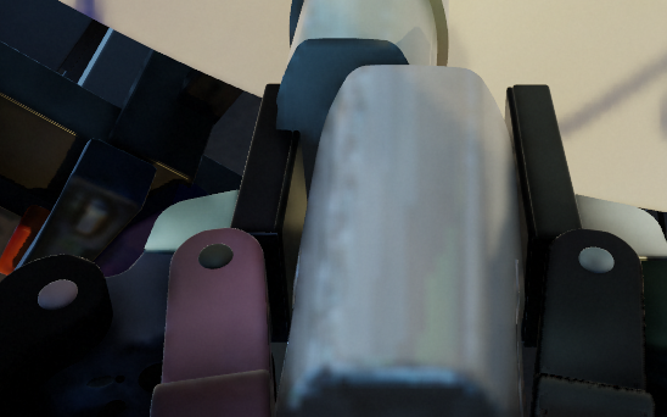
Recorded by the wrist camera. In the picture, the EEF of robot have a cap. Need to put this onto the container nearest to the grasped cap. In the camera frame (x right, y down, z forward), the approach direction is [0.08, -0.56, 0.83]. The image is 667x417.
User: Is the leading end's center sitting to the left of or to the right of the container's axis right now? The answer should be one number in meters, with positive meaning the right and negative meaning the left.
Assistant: 0.0098
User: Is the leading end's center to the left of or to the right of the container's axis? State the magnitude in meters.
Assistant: 0.0098 m right
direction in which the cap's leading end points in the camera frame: [0.08, -0.64, 0.77]
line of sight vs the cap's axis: 50°
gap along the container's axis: 0.0075 m
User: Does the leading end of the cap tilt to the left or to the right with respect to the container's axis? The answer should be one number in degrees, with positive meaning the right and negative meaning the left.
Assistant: 0
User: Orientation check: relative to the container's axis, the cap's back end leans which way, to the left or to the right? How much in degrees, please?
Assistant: 0°
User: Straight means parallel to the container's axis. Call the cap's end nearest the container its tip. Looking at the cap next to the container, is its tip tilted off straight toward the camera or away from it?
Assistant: Its tip is tilted off toward the camera.
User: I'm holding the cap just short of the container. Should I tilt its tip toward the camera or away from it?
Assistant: Away from the camera.
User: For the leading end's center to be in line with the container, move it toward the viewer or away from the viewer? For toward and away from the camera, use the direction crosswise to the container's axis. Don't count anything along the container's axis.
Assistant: away
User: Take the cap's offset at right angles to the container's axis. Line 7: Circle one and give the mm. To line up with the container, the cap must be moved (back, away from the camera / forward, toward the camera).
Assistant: Back, away from the camera, 1.0 mm
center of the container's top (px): [354, 142]
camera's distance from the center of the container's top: 13.7 cm
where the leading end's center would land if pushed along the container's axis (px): [417, 144]
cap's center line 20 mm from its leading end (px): [408, 296]
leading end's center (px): [415, 178]
